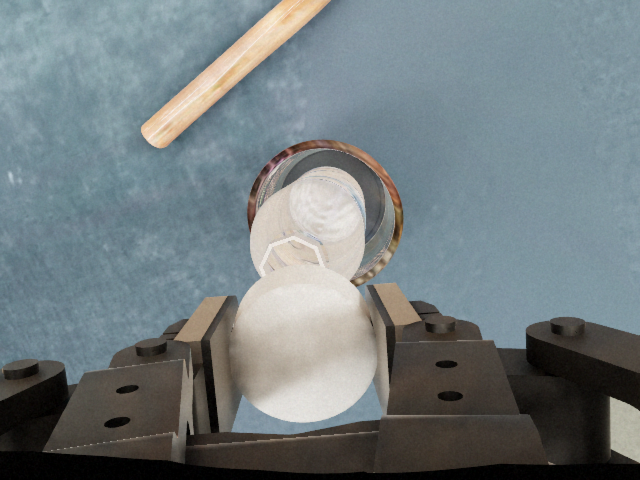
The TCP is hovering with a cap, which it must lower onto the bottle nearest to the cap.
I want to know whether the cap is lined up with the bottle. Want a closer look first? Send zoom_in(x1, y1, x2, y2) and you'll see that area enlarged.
zoom_in(160, 170, 470, 480)
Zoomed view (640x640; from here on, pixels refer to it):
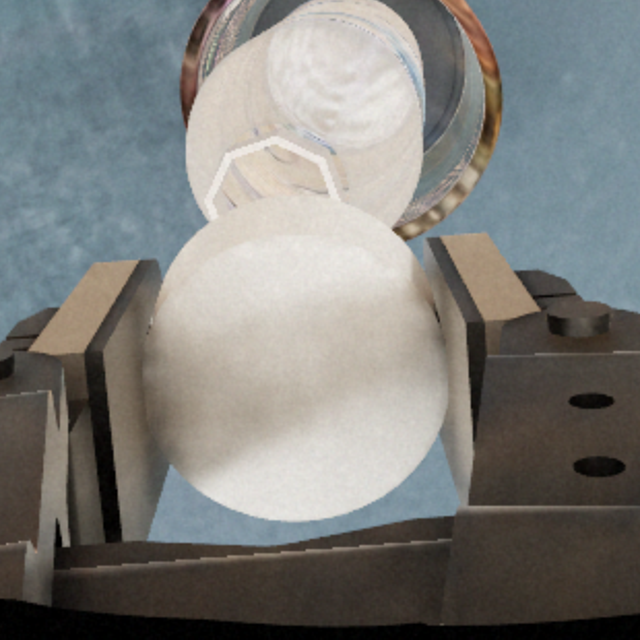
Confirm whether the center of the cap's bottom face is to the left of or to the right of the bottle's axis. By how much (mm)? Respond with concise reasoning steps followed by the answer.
Leading end at (296, 330), bottle at (273, 204)
Gap along the axis ≈ 95.1 mm
Pushed straight on, it lands at (346, 172)
Its miss has a component of 72.7 px to the right
Scale that way ≈ 5.54 px/mm
Offset = 72.7 / 5.54 = 13.1 mm
So: 13.1 mm right
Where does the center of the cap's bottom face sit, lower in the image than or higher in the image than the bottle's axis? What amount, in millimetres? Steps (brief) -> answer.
Leading end at (296, 330), bottle at (273, 204)
Gap along the axis ≈ 95.1 mm
Pushed straight on, it lands at (346, 172)
Its miss has a component of 33.0 px toward the top of the picture
Scale that way ≈ 5.45 px/mm
Offset = 33.0 / 5.45 = 6.1 mm
So: 6.1 mm higher
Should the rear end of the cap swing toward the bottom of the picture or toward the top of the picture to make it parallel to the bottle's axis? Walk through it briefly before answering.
Leading end at (296, 330)
10 mm back along its center line: (295, 369)
If it were straight, that would be at (286, 360)
The difference has a component of 9.1 px toward the bottom of the picture
At about 9.61 px/mm, that's 9.1 / 9.61 = 0.9 mm
Its rear end leans asin(0.9 / 10) = 5° that way, so its leading end points toward the top of the picture
So: up
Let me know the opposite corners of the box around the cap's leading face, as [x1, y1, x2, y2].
[154, 195, 436, 458]
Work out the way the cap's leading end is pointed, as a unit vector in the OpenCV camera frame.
[-0.02, -0.25, 0.97]
